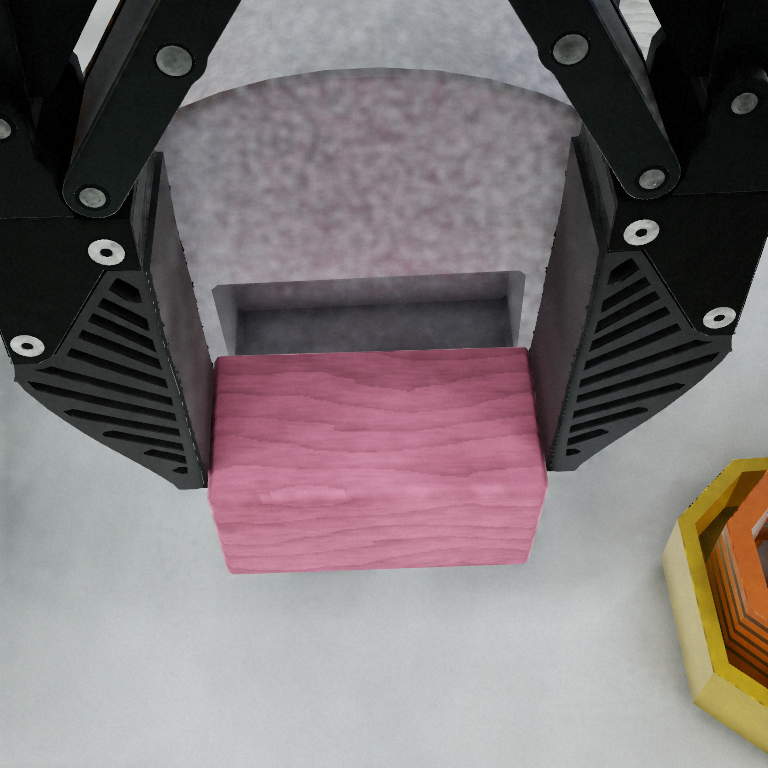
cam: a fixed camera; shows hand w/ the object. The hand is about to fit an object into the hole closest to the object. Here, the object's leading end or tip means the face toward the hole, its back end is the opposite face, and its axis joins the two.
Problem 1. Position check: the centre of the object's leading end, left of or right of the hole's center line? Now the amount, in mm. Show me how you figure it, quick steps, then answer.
Leading end at (372, 393), hole at (371, 328)
Gap along the axis ≈ 14.4 mm
Pushed straight in, it lands at (370, 339)
Its miss has a component of 1.4 px left
Scale that way ≈ 4.52 px/mm
Offset = 1.4 / 4.52 = 0.3 mm
Answer: left, 0.3 mm

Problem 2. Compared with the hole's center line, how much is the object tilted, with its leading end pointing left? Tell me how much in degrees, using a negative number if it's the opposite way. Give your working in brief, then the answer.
Leading end at (372, 393)
30 mm back along its center line: (378, 518)
If it were straight, that would be at (376, 518)
The difference has a component of 1.1 px right
At about 5.0 px/mm, that's 1.1 / 5.0 = 0.2 mm
Its back end leans asin(0.2 / 30) = 0° that way
Answer: 0

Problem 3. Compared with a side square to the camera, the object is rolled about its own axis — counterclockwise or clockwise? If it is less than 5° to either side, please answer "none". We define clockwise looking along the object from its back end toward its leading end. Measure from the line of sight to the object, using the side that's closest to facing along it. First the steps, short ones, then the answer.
Across its leading end, its midline runs from (223, 398) to (520, 388)
Square to the camera, that would run from (223, 399) to (520, 386)
So it's rolled about 1° clockwise
Answer: none

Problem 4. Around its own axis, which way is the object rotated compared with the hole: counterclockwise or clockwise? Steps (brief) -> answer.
Across its leading end, its midline runs from (223, 398) to (520, 388)
Matched to the hole, that would run from (224, 401) to (521, 385)
So it's rolled about 2° clockwise
Answer: clockwise

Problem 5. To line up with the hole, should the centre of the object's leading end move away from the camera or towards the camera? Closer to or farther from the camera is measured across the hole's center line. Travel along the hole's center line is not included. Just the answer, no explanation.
towards

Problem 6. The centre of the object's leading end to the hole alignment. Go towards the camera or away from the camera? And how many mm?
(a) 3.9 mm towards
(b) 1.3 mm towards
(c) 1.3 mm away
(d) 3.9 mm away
a

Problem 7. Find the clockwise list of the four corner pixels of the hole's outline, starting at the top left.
(210, 285), (526, 270), (515, 367), (235, 380)

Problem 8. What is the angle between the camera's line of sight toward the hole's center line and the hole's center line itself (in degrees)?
53°

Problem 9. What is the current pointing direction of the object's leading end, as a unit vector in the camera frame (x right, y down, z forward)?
[-0.04, -0.83, 0.56]

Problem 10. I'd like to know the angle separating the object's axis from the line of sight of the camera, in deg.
56°
